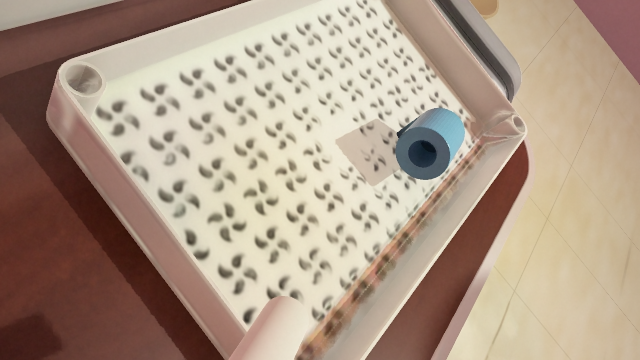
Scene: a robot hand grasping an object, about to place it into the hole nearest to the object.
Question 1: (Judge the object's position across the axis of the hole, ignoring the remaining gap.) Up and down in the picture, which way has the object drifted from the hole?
Up
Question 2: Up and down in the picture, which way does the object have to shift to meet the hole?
Down
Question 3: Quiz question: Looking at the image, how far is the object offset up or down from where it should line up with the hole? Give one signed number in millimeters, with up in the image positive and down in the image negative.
+3 mm
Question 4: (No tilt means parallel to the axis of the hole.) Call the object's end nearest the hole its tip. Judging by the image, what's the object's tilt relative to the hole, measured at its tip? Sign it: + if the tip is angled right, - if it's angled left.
-12.9°
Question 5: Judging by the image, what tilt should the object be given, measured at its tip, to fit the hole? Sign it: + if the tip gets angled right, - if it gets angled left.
12.9°
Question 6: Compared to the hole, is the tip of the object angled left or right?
Left.
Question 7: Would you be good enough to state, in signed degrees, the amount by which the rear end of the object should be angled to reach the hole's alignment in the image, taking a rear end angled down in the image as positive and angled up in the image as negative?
+11.1°
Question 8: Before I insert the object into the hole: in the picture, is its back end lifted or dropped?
Lifted
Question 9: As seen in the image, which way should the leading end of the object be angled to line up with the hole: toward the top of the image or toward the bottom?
top
